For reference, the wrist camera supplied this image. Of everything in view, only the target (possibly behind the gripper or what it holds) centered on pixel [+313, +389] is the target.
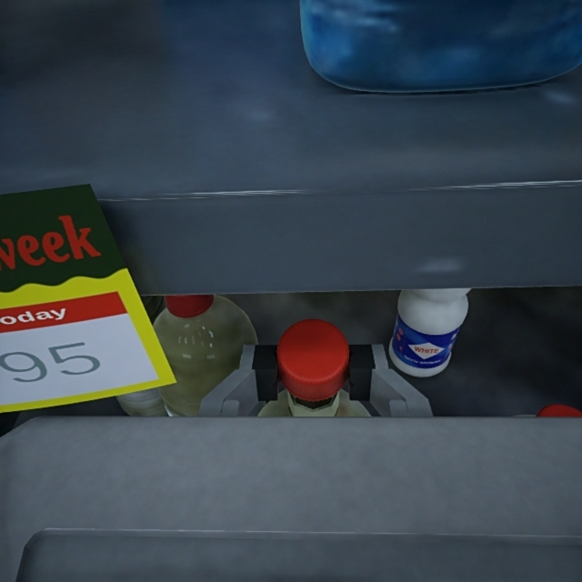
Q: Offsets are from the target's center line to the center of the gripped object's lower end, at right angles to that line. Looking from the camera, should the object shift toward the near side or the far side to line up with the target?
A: Far side

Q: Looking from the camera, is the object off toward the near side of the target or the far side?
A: Near side

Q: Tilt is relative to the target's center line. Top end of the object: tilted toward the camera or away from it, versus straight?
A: Toward

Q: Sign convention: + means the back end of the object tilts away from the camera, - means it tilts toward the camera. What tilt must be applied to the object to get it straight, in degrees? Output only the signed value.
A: +13.1

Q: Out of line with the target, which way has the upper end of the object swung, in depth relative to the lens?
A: Toward the lens
